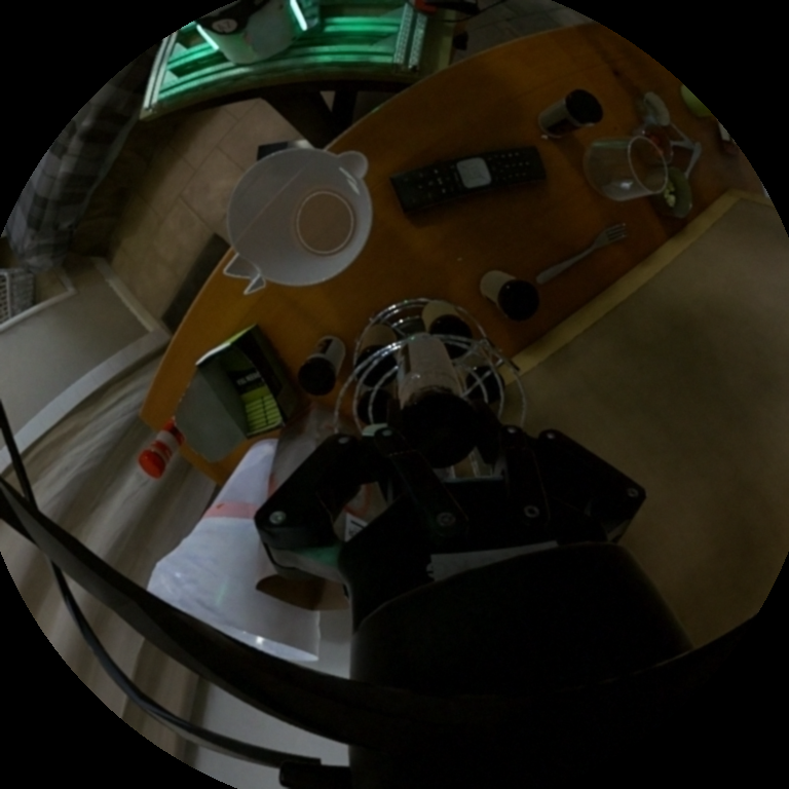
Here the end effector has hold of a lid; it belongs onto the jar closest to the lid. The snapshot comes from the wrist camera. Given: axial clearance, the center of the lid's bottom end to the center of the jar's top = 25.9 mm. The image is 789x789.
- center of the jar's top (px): [431, 400]
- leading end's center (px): [436, 424]
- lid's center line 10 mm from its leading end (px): [439, 431]
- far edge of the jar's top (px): [436, 425]
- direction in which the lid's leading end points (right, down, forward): [0.00, -0.29, 0.96]
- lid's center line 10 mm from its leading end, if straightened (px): [439, 435]
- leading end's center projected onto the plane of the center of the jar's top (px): [431, 400]

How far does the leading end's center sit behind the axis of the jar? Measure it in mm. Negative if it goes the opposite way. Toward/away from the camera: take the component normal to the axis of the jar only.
0

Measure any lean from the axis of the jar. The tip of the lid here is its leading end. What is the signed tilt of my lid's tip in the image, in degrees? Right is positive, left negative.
-3.3°

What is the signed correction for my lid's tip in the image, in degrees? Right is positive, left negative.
3.3°

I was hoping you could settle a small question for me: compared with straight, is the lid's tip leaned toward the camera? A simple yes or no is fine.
No

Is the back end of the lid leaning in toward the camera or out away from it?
toward
